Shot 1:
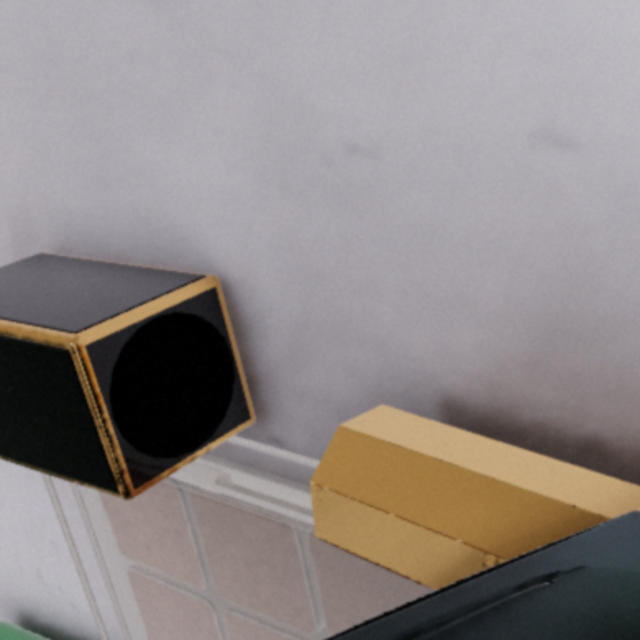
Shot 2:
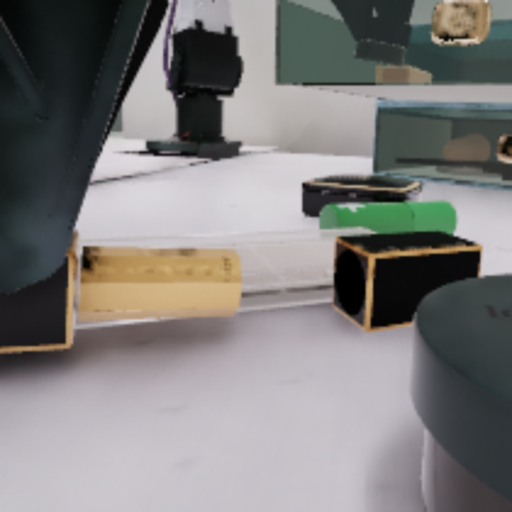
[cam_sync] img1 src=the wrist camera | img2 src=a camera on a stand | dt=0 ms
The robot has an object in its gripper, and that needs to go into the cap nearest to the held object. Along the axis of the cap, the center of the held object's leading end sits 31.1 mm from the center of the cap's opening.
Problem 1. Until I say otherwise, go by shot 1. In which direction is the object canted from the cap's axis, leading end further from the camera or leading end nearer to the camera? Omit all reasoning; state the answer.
Further
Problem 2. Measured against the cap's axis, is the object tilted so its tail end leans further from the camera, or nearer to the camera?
Nearer
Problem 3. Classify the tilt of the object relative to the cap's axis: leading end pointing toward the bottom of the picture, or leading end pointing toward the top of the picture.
Up
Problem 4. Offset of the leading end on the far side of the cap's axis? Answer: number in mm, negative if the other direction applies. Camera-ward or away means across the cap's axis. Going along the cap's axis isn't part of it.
2.7
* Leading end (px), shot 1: (366, 479)
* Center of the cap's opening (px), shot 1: (176, 385)
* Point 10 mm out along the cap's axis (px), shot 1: (231, 398)
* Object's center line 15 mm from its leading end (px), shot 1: (471, 519)
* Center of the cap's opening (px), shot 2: (349, 282)
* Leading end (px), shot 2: (233, 282)
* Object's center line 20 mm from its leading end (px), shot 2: (152, 282)
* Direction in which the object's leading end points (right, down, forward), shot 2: [0.90, 0.04, 0.44]
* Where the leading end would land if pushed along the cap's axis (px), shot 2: (340, 272)
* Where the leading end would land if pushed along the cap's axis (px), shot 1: (180, 431)
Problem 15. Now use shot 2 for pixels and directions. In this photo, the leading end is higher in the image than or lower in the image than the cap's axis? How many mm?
3.1 mm higher
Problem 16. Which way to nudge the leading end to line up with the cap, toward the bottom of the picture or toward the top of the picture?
Down
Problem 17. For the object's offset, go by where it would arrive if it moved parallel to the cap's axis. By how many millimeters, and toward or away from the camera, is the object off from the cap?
5.3 mm away from the camera.
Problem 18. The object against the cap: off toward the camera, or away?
away
